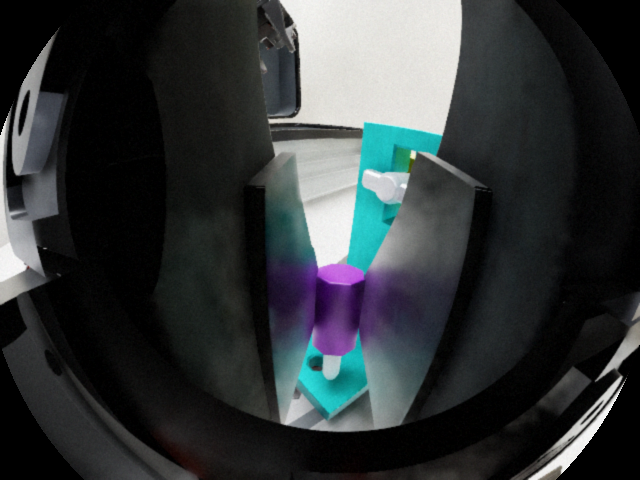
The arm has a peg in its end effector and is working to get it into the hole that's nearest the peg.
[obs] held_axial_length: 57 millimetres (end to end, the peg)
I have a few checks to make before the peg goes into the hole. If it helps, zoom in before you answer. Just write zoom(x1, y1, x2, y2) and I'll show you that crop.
zoom(280, 320, 380, 420)
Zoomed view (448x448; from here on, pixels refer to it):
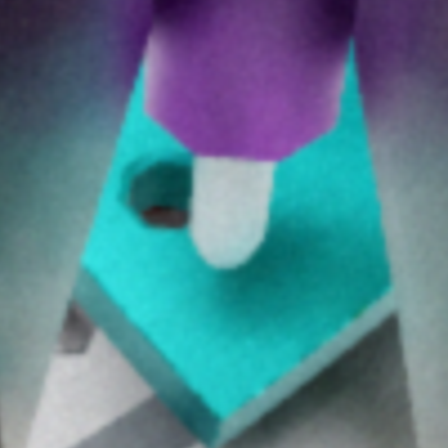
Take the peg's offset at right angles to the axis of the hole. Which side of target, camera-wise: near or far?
Near.
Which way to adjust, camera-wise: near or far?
Far.
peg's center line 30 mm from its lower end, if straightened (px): [255, 103]
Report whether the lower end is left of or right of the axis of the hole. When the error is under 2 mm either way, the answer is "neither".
right
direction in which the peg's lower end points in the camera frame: [-0.04, 0.96, 0.28]
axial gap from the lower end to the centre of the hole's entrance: 3 mm
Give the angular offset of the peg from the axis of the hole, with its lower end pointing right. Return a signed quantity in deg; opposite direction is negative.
3
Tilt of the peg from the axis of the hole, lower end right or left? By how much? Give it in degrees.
right, 3 degrees
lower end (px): [224, 252]
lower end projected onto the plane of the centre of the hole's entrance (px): [222, 262]
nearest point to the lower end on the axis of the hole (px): [170, 178]
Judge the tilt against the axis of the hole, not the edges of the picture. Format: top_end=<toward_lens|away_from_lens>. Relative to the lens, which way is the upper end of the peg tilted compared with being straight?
top_end=away_from_lens
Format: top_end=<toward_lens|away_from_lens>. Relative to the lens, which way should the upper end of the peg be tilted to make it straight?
top_end=toward_lens
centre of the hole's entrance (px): [169, 189]
